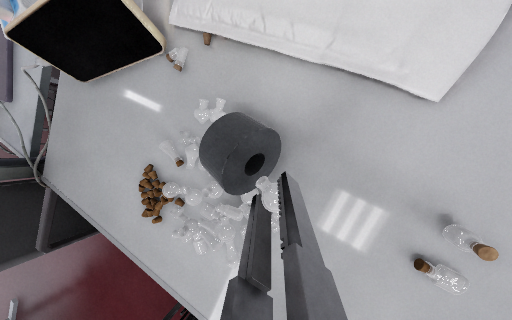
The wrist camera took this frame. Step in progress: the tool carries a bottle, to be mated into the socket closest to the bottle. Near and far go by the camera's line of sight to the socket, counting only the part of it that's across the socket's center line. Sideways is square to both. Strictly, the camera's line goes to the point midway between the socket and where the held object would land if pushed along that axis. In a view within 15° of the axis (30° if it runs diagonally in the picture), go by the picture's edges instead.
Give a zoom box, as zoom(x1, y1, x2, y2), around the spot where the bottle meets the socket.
zoom(210, 110, 310, 210)
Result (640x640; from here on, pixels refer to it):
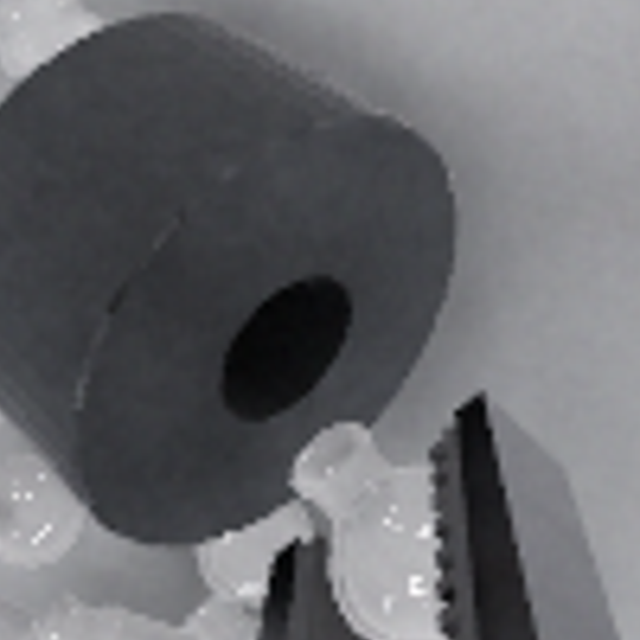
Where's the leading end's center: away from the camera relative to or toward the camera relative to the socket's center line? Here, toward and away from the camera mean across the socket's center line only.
Toward
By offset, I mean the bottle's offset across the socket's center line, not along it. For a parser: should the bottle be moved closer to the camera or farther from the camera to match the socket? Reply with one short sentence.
It should be moved farther from the camera.
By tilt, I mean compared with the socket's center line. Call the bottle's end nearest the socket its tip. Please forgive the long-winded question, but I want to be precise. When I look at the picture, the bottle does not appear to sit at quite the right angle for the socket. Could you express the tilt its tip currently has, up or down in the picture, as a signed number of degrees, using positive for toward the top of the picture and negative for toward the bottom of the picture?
+6°
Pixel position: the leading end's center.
[326, 455]
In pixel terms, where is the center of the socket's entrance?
[288, 349]
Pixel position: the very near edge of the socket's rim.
[250, 315]
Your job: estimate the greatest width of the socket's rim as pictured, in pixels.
171 px
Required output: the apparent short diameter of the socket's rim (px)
94 px
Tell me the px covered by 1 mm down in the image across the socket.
8.5
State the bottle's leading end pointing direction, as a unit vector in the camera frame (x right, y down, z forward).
[-0.57, -0.57, 0.59]
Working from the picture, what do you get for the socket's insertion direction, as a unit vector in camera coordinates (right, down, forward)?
[-0.65, -0.51, 0.56]
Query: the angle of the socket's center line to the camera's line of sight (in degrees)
56 degrees
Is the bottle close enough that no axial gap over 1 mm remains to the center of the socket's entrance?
No
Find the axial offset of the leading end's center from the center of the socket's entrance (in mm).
15.0 mm
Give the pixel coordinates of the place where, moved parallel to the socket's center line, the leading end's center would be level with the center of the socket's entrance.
[239, 380]
